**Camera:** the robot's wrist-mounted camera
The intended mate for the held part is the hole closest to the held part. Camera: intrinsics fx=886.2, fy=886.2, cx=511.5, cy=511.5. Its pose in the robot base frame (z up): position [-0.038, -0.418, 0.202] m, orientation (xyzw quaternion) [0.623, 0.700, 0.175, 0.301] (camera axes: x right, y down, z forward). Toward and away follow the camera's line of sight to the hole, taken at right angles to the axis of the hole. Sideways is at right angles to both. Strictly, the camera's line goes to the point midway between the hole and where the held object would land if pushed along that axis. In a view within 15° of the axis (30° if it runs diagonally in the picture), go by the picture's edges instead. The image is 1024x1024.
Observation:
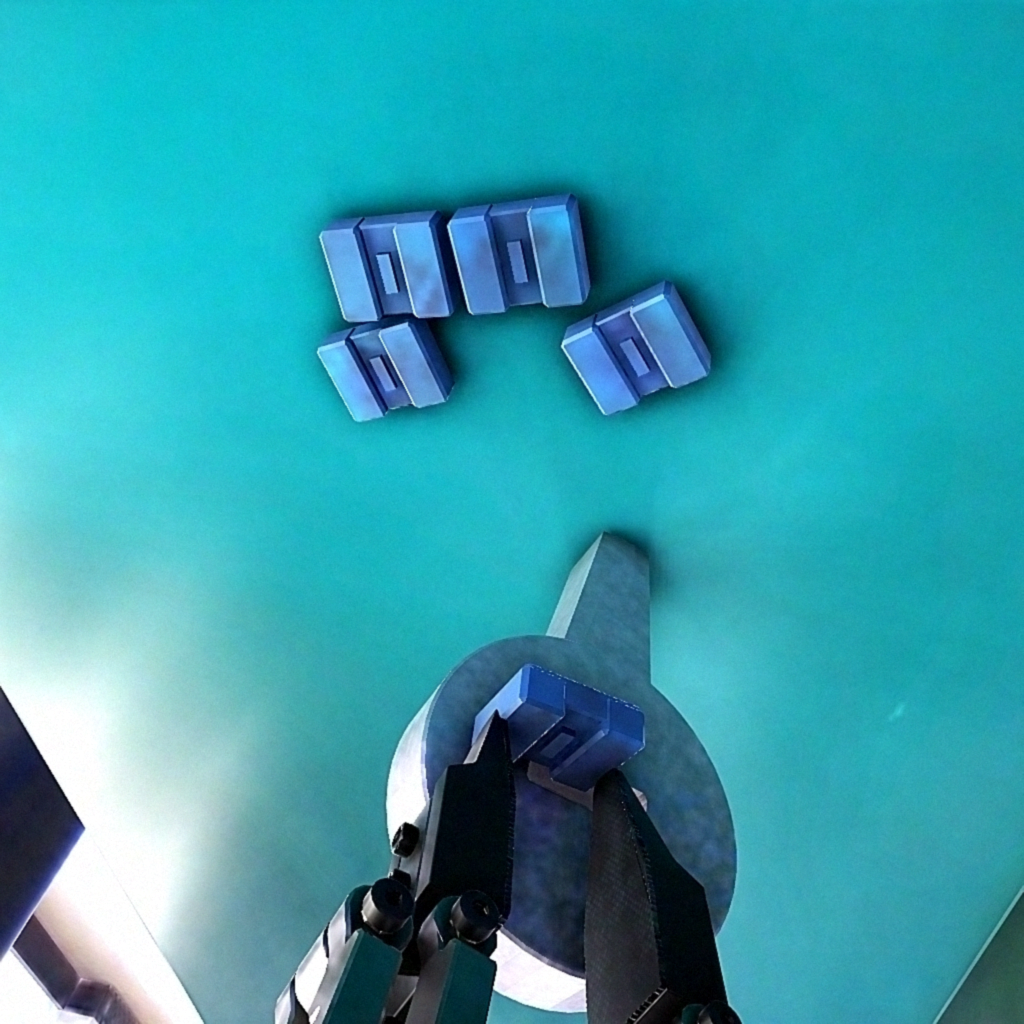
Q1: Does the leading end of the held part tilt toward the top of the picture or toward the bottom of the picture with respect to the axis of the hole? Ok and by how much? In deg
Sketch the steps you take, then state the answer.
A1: Leading end at [530, 754]
20 mm back along its center line: [577, 712]
If it were straight, that would be at [575, 710]
The difference has a component of 2.5 px toward the bottom of the picture
At about 4.93 px/mm, that's 2.5 / 4.93 = 0.5 mm
Its tail end leans asin(0.5 / 20) = 1° that way, so its leading end points toward the top of the picture
=> 1° up
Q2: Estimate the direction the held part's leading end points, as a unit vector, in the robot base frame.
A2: [0.90, -0.44, -0.01]
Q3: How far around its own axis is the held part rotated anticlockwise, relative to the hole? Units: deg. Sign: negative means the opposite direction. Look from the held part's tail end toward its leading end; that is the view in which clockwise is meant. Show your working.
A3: Across its leading end, its midline runs from [471, 731] to [587, 775]
Matched to the hole, that would run from [472, 724] to [587, 782]
So it's rolled about 7° anticlockwise
=> 7
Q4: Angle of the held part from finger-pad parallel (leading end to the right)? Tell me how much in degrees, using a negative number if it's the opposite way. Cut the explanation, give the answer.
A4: -1
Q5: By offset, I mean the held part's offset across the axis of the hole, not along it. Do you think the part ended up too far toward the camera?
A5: Yes
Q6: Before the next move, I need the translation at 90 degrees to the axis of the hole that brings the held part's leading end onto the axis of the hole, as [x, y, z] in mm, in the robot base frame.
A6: [6.6, 14.2, 0.3]
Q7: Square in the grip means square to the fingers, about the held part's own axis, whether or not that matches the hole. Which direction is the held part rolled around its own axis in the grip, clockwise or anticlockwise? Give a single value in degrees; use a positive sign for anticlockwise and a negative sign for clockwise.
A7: 7
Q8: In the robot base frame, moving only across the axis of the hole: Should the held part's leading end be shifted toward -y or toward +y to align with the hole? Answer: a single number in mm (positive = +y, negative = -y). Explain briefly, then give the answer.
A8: Move toward the bottom of the picture ≈ 13.8 mm, along [0.37, 0.79, 0.50]
Move further from the camera ≈ 7.5 mm, along [0.21, 0.45, -0.87]
y: 13.8 × 0.79 + 7.5 × 0.45 = 14.3 mm
=> 14.3
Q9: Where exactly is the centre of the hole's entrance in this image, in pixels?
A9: [588, 787]
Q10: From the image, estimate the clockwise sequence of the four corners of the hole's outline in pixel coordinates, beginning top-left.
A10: [534, 739], [647, 795], [643, 836], [525, 778]
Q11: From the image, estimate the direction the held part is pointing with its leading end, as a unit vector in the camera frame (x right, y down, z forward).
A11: [-0.47, 0.61, 0.64]
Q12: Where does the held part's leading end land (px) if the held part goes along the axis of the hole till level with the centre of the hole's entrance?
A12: [528, 756]
